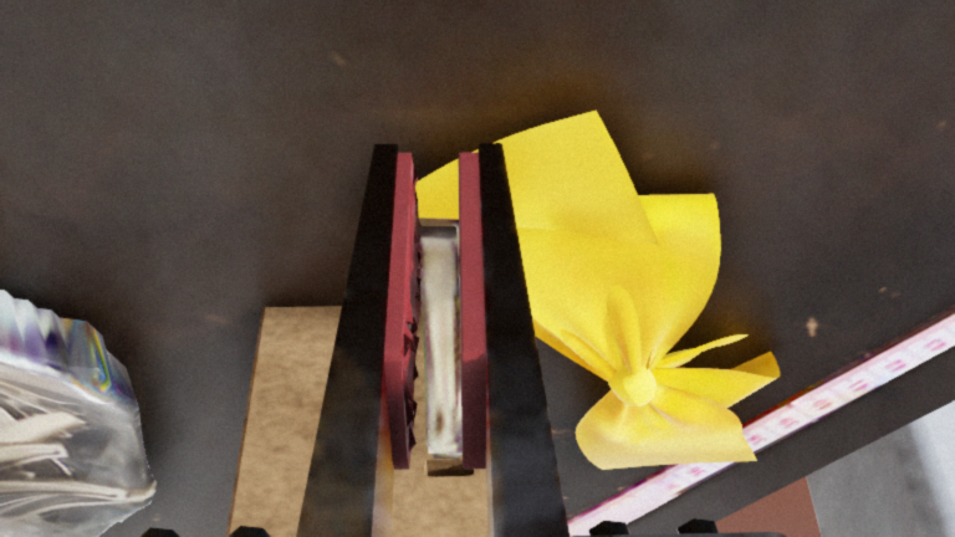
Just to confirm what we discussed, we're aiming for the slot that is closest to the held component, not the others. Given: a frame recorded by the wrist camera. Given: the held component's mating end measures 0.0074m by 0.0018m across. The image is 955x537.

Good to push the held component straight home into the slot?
Not yet. Swing the held component's back end 22 deg toward the camera, pivoting on its leading end. Twist it 6 deg counterclockwise, as seen from its back end. Shift the held component 1.5 mm away from the camera. Then slide it straight in.

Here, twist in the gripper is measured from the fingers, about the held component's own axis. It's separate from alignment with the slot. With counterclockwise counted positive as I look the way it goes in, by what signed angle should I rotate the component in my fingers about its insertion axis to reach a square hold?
7°

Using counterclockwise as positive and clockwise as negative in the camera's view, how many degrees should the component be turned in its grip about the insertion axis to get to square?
+7°

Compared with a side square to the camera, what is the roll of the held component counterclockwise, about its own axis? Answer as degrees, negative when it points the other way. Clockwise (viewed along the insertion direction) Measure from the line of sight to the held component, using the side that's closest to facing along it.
-9

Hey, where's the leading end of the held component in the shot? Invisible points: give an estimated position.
[446, 457]

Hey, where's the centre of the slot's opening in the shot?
[449, 468]

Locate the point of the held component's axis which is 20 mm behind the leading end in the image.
[443, 361]

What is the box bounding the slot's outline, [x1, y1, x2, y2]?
[424, 459, 474, 476]

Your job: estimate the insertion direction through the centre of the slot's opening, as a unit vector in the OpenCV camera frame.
[0.00, 0.66, 0.75]

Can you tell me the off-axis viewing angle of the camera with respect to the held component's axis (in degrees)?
53

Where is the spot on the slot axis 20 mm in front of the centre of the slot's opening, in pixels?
[446, 407]

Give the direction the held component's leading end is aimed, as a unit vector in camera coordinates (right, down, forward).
[0.01, 0.89, 0.45]

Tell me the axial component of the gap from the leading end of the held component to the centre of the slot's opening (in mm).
6.3

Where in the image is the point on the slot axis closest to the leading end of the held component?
[448, 450]

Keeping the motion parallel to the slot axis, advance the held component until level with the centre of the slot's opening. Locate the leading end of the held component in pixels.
[447, 475]
